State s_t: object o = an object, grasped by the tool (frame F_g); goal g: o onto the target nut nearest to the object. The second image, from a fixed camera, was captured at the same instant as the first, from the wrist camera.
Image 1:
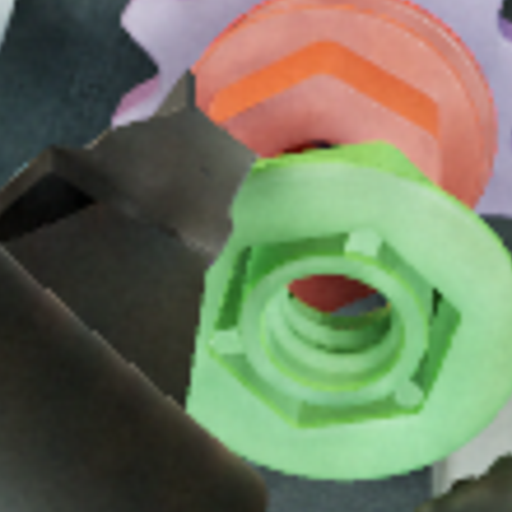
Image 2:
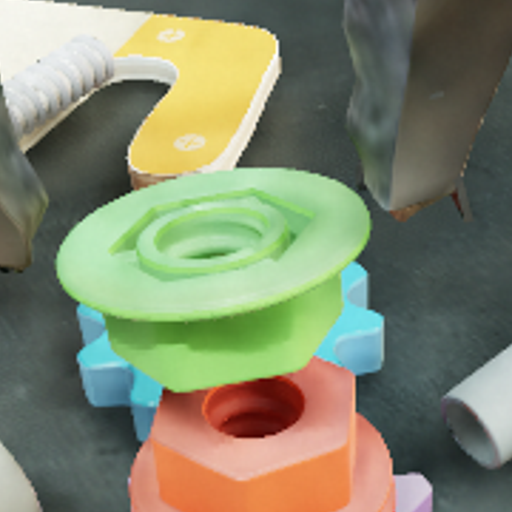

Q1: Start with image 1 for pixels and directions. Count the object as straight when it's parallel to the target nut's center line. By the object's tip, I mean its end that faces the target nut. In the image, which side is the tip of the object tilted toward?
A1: Right
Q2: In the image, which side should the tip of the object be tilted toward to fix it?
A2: Left
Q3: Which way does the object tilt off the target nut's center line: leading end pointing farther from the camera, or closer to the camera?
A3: Closer
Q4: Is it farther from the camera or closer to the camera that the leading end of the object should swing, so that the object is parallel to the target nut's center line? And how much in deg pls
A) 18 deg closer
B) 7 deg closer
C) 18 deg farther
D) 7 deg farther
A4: D
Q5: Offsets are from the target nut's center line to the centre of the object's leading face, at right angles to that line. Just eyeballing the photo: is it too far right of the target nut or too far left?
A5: It's too far right.
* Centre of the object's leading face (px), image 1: [343, 259]
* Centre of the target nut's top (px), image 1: [318, 199]
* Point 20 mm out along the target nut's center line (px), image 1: [308, 288]
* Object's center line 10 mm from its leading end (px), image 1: [334, 319]
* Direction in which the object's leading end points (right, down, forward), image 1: [0.11, -0.33, 0.94]
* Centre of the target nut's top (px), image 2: [254, 402]
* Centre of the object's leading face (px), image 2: [228, 330]
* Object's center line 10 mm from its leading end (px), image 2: [214, 251]
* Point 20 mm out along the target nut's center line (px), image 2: [242, 264]
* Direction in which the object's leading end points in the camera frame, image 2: [0.14, 0.78, 0.61]
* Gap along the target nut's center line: 13 mm
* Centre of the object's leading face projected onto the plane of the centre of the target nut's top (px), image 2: [236, 414]
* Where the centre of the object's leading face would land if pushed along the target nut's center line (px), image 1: [347, 205]
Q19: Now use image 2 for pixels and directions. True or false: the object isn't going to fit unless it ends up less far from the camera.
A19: False
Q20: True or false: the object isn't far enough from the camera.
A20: True
